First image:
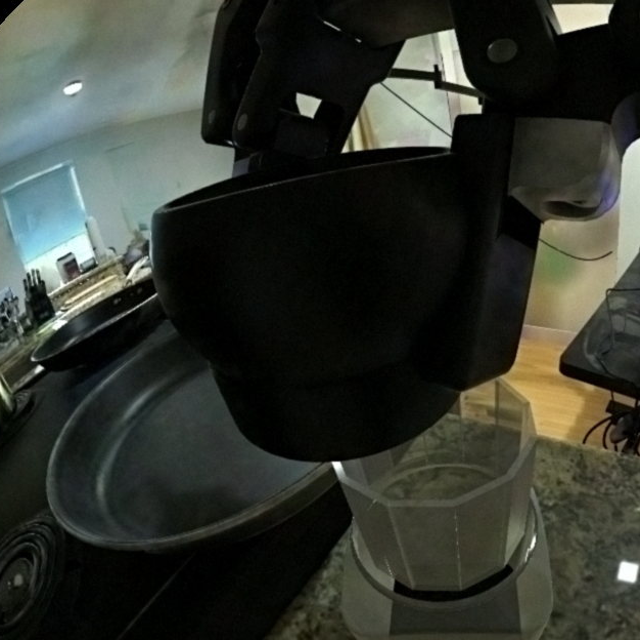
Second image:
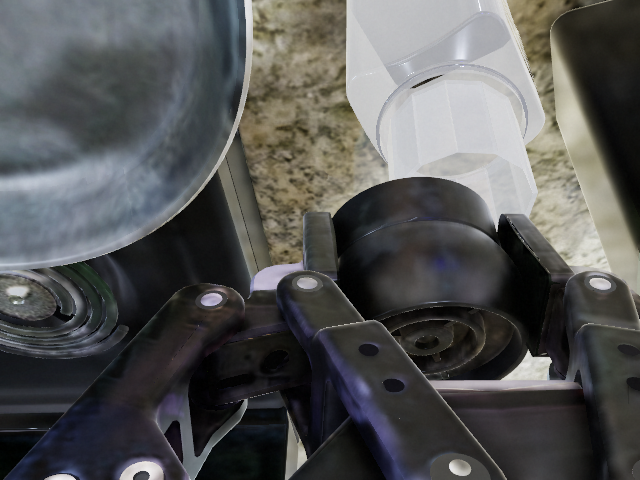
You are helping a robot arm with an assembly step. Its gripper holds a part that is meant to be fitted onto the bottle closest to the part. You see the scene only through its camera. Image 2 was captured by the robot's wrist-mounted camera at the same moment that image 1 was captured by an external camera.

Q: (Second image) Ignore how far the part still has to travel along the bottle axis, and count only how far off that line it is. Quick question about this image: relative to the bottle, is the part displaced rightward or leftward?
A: It's displaced leftward.

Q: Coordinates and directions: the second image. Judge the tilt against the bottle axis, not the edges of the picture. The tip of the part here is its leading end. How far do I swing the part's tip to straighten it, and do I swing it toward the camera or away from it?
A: 2°, away from the camera

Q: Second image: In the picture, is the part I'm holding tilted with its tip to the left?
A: Yes
